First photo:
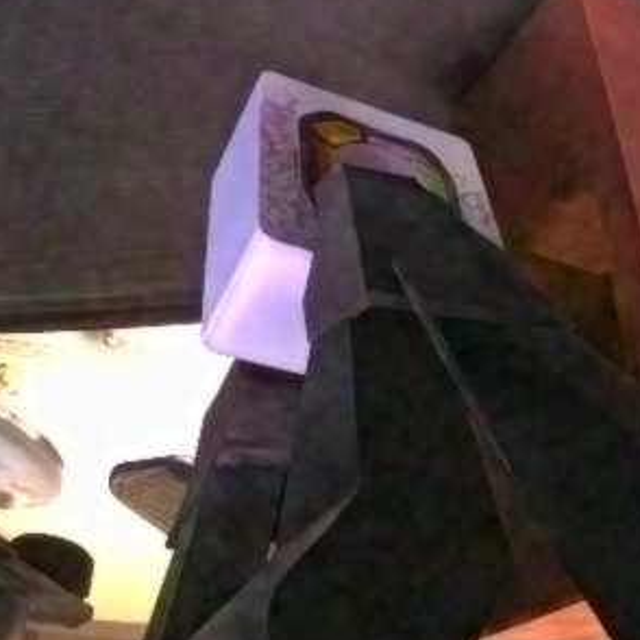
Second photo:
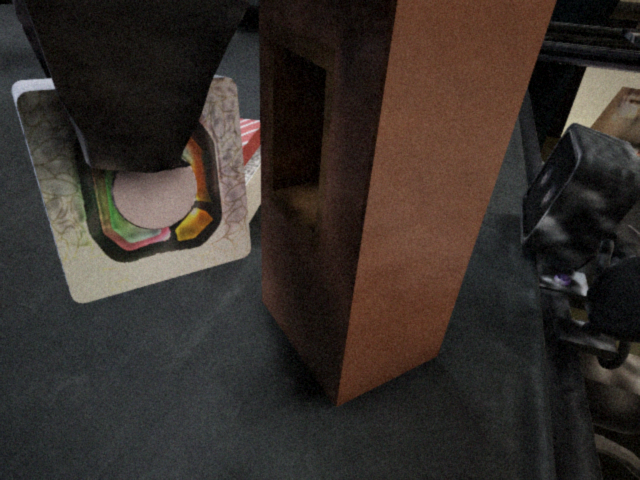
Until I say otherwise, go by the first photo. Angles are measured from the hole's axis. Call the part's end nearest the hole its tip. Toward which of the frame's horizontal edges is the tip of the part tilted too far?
Toward the top edge

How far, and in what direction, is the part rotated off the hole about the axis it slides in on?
12 degrees counterclockwise

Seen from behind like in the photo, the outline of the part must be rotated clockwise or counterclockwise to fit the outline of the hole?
clockwise

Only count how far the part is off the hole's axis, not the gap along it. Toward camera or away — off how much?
2 mm away from the camera.

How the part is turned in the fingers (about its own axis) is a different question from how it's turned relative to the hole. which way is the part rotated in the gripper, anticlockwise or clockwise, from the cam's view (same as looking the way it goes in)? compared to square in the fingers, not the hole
anticlockwise

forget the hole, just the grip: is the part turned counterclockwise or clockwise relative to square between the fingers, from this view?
counterclockwise

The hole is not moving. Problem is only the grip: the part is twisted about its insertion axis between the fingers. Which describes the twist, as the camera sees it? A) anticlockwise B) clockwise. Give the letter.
A
